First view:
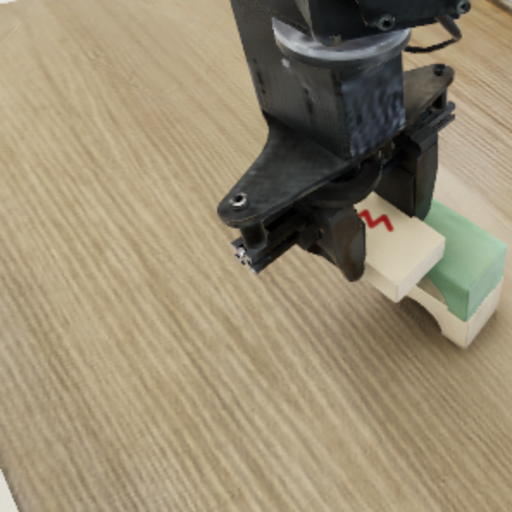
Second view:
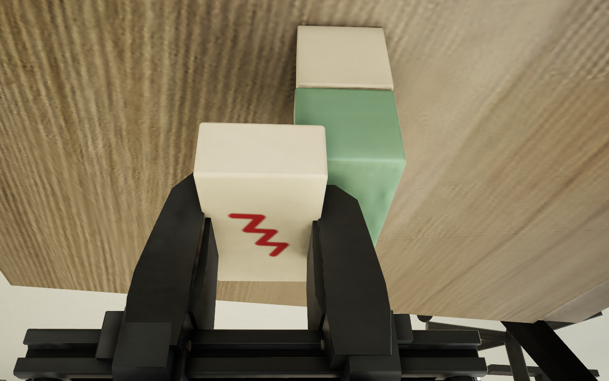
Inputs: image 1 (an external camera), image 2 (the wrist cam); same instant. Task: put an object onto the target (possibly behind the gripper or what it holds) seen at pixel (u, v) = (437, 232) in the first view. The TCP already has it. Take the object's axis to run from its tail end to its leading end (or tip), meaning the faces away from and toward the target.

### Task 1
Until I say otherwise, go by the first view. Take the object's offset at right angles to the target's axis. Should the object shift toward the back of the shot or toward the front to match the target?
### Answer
Toward the back
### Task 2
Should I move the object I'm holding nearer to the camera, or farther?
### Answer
I should move it farther.
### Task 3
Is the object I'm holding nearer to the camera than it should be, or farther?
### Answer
It's nearer than it should be.
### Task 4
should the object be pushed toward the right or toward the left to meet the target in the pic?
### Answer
toward the right
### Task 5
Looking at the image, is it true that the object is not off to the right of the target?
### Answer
Yes
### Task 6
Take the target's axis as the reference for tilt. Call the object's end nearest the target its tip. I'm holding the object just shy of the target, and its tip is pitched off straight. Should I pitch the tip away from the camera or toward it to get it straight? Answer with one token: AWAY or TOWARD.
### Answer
TOWARD
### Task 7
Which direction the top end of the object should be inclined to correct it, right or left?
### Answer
It should be inclined to the left.
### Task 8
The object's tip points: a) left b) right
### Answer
a
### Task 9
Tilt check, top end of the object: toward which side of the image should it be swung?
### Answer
Left
